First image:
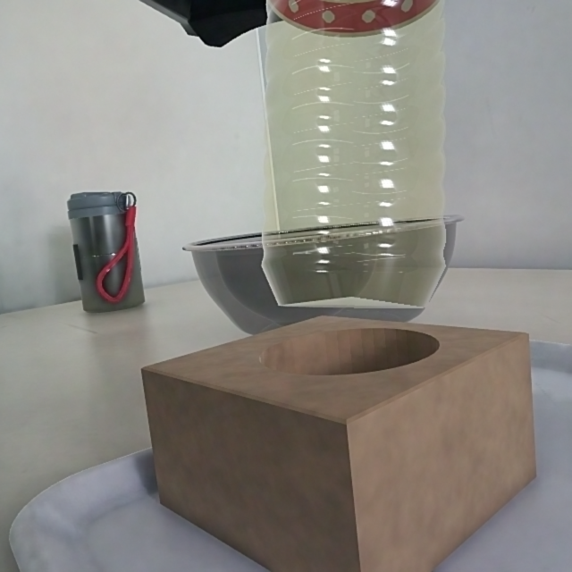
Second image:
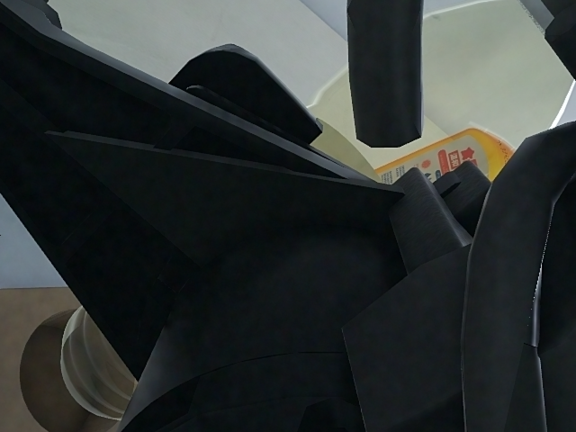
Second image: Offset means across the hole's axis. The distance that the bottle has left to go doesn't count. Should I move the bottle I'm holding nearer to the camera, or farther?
I should move it nearer.
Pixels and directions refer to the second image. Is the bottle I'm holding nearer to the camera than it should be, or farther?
It's farther than it should be.
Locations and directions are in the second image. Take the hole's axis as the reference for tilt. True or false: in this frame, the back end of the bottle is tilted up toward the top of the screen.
True
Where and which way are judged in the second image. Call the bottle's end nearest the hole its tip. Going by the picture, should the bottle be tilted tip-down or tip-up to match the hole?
tip-up
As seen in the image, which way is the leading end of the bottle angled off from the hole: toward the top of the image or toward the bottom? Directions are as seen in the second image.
bottom
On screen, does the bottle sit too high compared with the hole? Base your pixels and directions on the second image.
No
